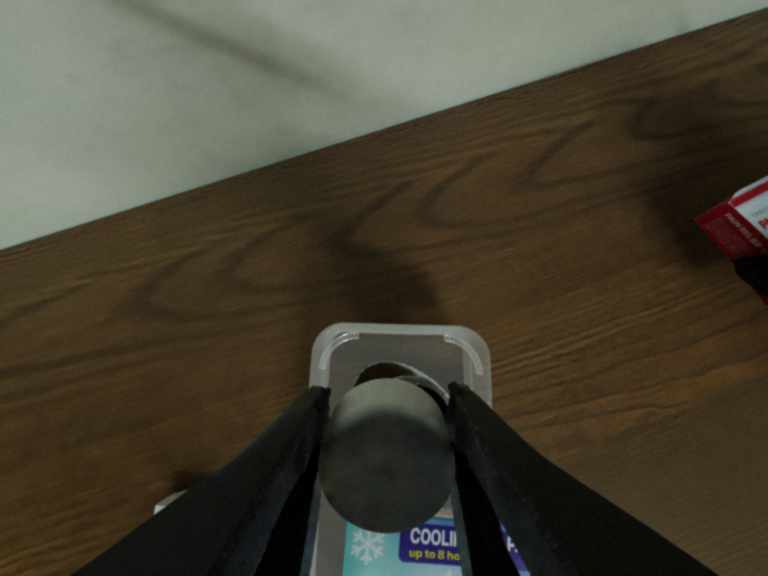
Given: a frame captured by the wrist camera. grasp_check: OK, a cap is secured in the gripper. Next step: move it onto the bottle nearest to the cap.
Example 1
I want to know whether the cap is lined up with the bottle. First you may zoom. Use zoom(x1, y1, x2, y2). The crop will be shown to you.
zoom(290, 310, 500, 520)
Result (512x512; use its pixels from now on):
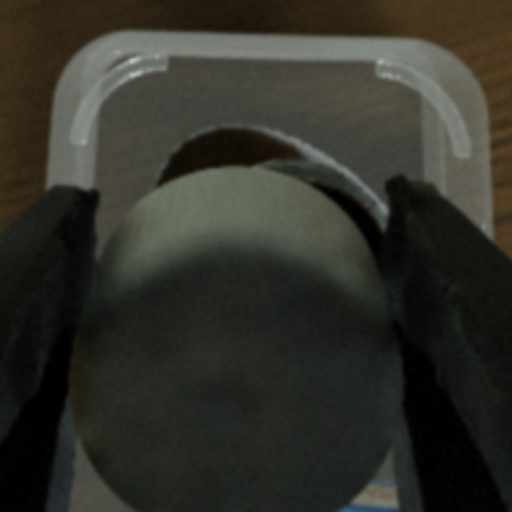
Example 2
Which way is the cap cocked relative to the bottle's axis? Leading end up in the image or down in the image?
Up
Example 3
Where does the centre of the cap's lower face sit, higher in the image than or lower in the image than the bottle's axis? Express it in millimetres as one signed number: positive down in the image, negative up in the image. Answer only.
-0.3
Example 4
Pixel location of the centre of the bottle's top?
[299, 280]
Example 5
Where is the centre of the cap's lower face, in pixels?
[236, 305]
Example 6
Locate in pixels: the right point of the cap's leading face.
[381, 305]
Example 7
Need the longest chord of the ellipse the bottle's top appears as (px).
209
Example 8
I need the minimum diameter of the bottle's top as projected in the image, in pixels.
195
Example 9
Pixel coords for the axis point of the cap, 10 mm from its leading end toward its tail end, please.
[236, 361]
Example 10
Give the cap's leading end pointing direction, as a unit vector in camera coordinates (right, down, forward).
[0.02, -0.12, 0.99]
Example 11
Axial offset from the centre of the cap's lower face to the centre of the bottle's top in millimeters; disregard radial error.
Hard to tell when looking along the axis: about 15 to 27 mm. A look from the side would help.
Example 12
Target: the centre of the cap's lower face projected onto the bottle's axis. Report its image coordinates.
[312, 308]
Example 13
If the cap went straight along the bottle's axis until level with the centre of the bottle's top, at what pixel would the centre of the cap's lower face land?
[237, 277]
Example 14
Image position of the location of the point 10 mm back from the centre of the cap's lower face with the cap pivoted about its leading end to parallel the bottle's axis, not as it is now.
[236, 323]
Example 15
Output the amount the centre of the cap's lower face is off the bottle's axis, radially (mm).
7.9
